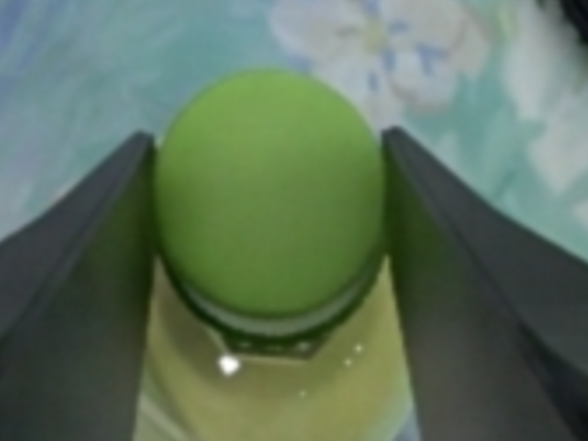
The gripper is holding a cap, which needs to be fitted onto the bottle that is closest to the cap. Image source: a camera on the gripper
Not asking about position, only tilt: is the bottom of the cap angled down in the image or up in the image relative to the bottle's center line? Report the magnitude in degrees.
1 deg down
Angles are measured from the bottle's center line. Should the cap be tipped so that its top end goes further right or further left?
right
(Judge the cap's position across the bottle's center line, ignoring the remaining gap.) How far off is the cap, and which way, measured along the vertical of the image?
4.9 mm toward the top
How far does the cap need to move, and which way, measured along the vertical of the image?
4.9 mm toward the bottom
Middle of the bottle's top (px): (274, 255)
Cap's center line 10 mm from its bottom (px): (270, 200)
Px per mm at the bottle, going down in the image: 7.8
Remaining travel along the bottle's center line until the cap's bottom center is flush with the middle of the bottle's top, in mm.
Can't tell exactly when looking along the axis: probably 0 to 11 mm. A side view would help.
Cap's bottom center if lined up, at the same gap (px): (276, 252)
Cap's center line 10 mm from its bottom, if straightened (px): (276, 201)
